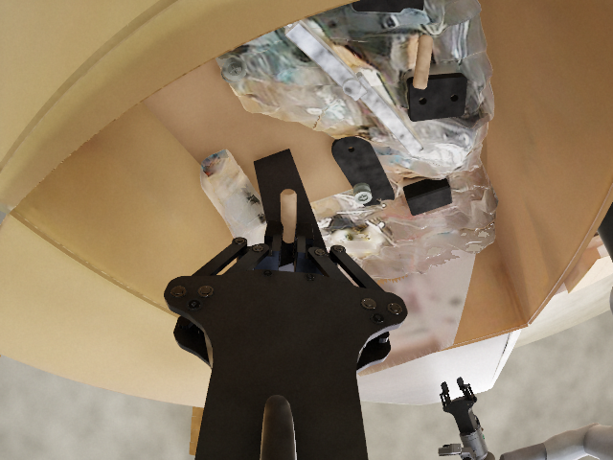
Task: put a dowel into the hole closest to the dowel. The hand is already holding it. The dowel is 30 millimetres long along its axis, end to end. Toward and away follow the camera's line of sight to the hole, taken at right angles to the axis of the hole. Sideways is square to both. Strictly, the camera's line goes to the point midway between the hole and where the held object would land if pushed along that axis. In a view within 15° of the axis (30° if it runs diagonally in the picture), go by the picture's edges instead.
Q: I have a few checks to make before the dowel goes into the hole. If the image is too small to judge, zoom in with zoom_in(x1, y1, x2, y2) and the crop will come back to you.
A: zoom_in(210, 180, 310, 280)
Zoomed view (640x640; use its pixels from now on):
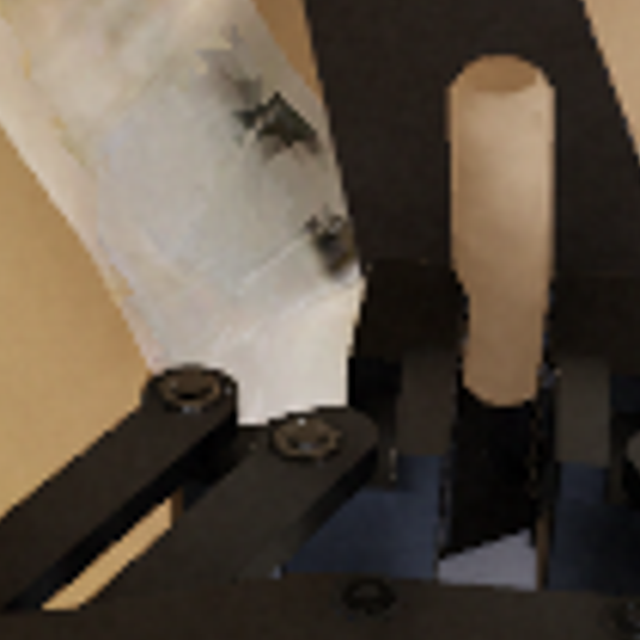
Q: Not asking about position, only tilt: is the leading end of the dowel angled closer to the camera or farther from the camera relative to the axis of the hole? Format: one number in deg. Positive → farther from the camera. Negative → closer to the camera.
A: -10
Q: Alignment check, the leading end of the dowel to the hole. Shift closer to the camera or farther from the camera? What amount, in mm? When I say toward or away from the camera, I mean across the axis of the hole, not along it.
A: Closer, 0.5 mm
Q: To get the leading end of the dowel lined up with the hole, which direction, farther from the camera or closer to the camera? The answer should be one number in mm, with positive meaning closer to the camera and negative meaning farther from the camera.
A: 0.5
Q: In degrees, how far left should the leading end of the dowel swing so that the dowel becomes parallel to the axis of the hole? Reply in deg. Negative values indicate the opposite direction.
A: -19
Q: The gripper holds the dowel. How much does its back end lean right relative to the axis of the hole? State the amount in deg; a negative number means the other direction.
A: 19
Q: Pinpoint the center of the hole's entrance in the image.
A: [532, 444]
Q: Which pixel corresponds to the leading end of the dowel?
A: [505, 383]
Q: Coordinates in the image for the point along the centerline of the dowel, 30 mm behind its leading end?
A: [499, 75]
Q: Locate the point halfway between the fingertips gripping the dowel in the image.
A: [503, 315]
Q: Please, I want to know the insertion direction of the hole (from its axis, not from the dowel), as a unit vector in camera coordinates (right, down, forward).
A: [0.23, 0.58, 0.78]
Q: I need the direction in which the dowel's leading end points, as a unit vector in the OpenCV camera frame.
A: [-0.02, 0.80, 0.60]
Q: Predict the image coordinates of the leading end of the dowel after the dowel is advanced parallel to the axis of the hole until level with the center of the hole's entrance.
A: [532, 439]
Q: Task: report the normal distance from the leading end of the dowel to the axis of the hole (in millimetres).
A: 0.5 mm
